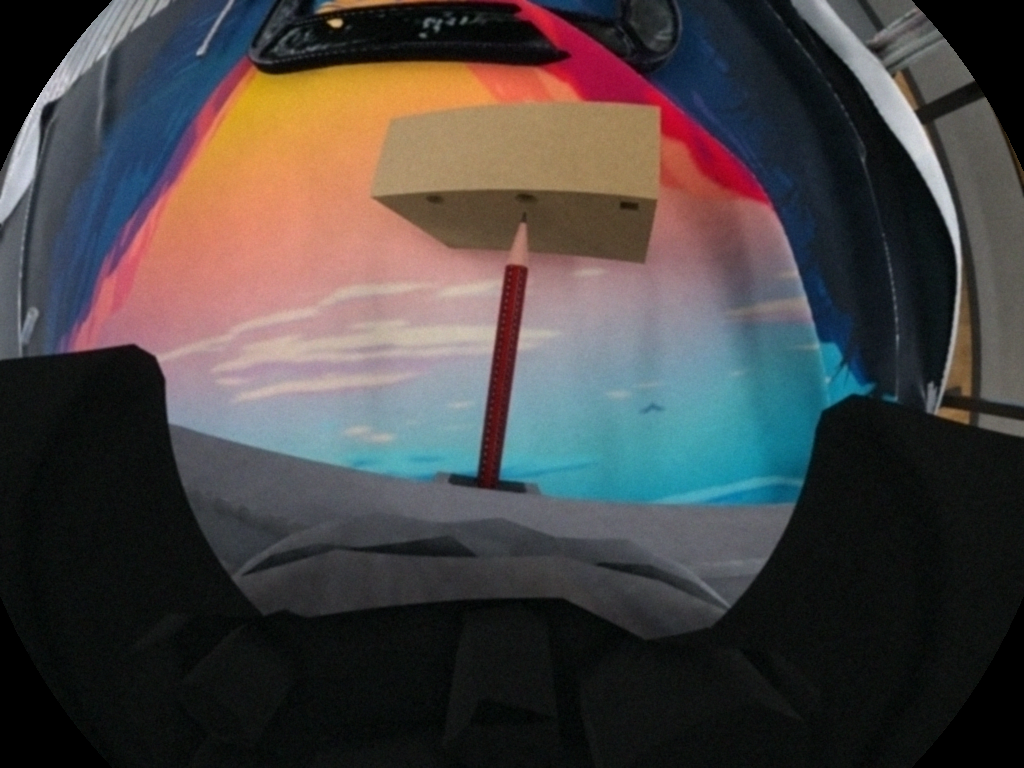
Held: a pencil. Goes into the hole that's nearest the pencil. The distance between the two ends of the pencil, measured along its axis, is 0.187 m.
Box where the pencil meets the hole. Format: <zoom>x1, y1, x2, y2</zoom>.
<zoom>430, 180, 570, 320</zoom>
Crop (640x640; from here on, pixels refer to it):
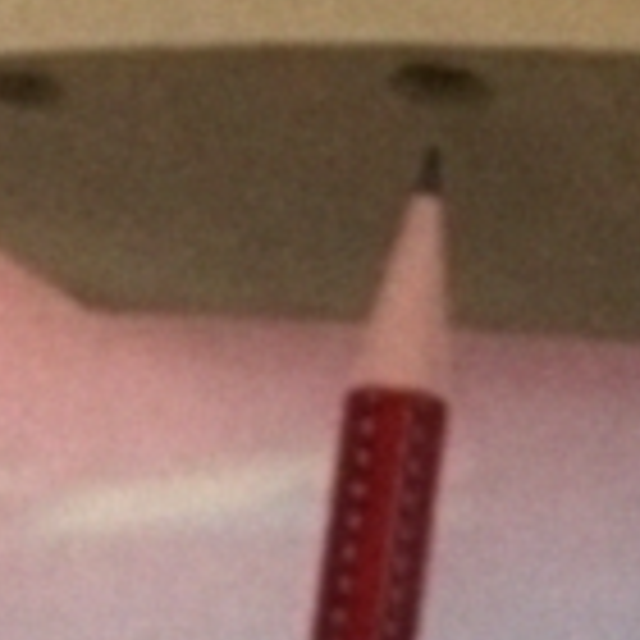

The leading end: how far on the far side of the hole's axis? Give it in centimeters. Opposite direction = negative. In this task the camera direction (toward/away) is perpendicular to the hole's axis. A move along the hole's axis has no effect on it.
+0.73

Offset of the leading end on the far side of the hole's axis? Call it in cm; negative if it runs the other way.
+0.73

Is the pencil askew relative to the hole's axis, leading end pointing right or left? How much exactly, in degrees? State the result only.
0.2° left

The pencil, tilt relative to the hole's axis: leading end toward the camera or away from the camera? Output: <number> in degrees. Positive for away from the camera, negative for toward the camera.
-0.7

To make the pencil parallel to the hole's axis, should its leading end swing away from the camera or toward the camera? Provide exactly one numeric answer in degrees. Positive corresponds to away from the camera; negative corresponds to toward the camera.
+0.7

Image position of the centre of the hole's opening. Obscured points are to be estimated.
(440, 87)

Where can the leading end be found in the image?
(434, 148)

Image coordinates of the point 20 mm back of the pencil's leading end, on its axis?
(395, 412)

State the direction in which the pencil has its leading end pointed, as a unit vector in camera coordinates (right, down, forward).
[0.14, -0.99, -0.09]

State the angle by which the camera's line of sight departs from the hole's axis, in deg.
66.5

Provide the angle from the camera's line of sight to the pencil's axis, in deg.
69.2

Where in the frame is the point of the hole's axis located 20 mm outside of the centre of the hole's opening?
(399, 361)

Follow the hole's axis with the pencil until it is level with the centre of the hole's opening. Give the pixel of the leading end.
(437, 126)
